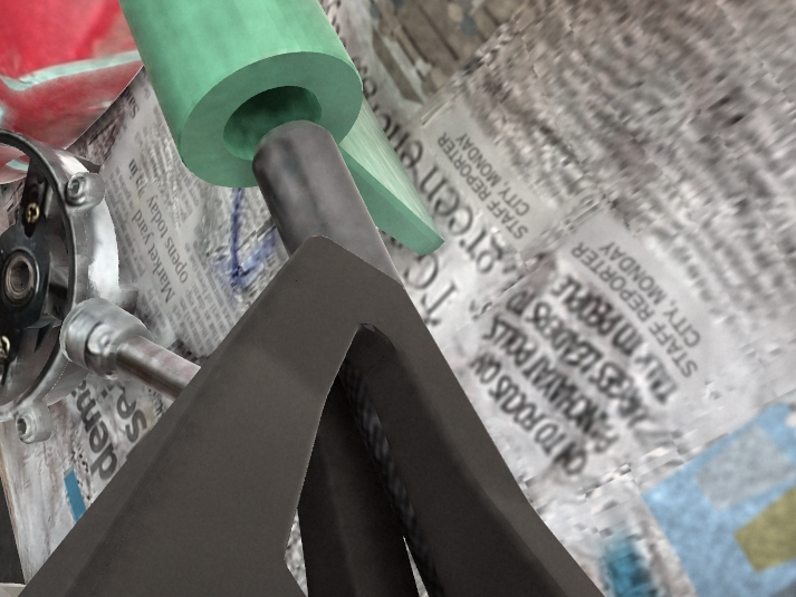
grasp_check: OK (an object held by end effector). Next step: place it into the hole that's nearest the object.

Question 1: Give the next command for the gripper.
Tilt the object's tail end 4° towards the camera, pivoting on its leading end. Shift the object 2 mm towards the camera. Then slide it straight in.
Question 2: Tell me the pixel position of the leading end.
[287, 142]
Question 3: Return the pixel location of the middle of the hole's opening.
[273, 124]
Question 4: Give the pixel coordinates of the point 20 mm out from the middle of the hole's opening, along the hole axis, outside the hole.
[324, 232]
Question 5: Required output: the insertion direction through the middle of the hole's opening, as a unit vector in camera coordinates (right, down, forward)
[-0.36, -0.78, 0.51]
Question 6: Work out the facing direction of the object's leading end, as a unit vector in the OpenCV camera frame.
[-0.36, -0.82, 0.45]
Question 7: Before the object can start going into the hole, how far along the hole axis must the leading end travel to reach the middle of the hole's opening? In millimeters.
2 mm
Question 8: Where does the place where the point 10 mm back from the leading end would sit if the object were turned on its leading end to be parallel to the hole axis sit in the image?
[312, 194]
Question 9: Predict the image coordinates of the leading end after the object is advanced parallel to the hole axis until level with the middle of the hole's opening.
[281, 130]
